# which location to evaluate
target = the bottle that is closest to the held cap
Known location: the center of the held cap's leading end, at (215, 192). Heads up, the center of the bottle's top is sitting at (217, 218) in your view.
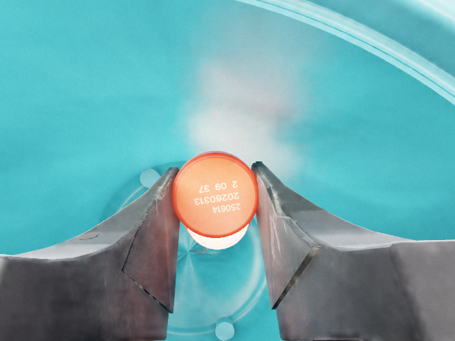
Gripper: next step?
Swing the held cap's rear end 9° up in the image, pivoting on its leading end. Move the held cap 1.6 mm right and 16.3 mm down in the image. Then guide it straight on.
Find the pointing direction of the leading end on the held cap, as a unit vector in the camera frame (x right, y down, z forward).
[0.00, -0.16, 0.99]
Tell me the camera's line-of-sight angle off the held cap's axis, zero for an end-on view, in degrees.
12°
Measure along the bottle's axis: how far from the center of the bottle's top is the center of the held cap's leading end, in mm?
Can't tell exactly from nearly end-on: probably 20 to 37 mm. A side view would settle it.
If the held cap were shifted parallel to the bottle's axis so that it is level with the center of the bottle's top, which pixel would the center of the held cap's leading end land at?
(214, 190)
